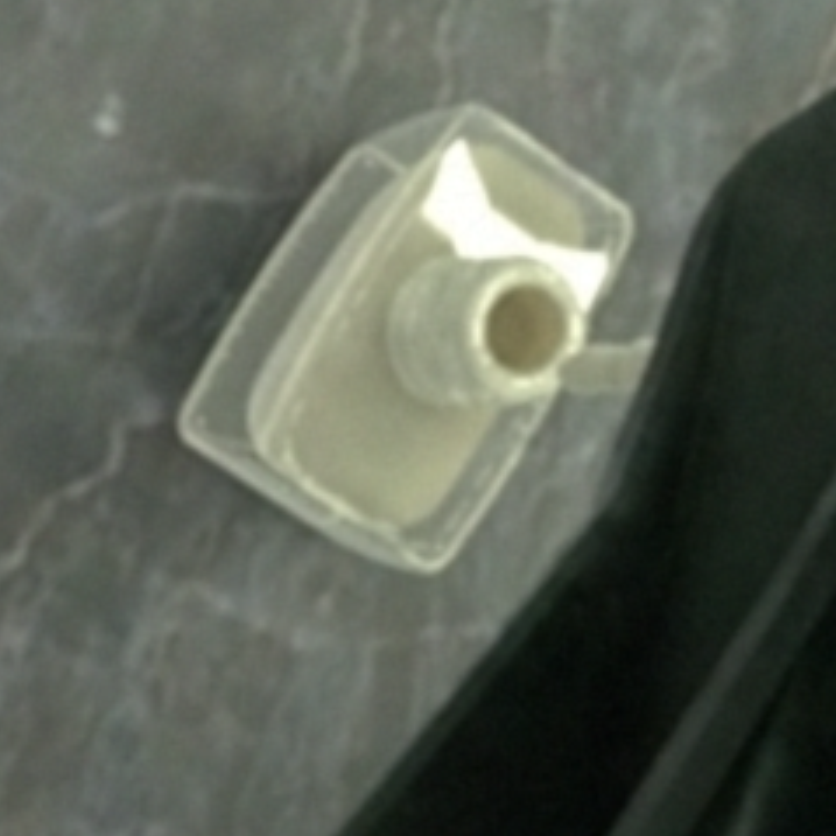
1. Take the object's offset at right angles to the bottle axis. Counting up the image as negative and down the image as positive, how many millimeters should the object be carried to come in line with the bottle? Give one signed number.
-3.1 mm
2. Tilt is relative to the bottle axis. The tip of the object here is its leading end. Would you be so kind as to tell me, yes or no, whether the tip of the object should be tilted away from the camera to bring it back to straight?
Yes
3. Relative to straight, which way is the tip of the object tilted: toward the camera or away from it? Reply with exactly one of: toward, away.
toward
